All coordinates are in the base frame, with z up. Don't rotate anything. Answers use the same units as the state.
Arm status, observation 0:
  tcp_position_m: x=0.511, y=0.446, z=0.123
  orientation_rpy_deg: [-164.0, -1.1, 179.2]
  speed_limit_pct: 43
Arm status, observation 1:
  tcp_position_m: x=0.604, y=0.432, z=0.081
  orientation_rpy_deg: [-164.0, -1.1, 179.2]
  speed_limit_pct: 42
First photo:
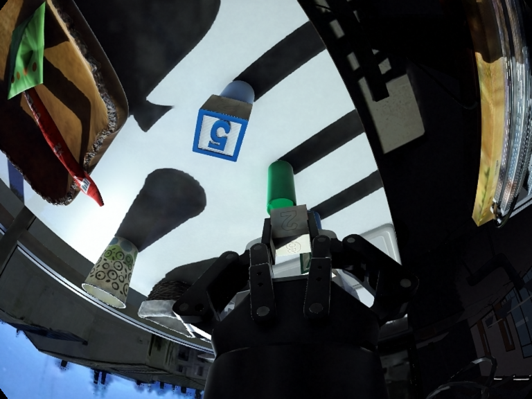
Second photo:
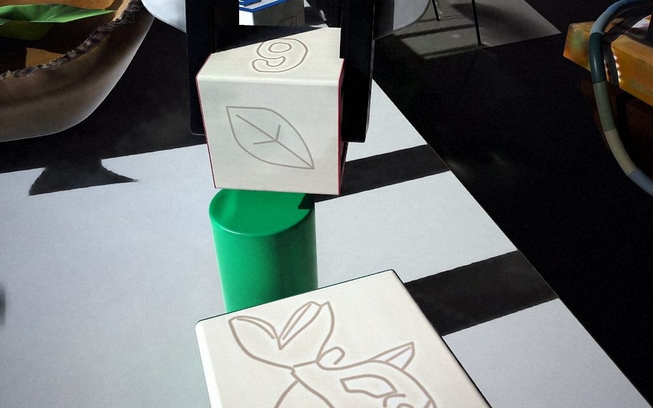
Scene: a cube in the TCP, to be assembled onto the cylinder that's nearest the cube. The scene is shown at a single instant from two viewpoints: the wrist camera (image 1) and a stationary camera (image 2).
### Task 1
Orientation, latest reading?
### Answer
[-164.0, -1.1, 179.2]

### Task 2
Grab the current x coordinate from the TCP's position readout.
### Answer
0.604 m

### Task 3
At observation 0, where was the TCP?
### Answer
x=0.511, y=0.446, z=0.123
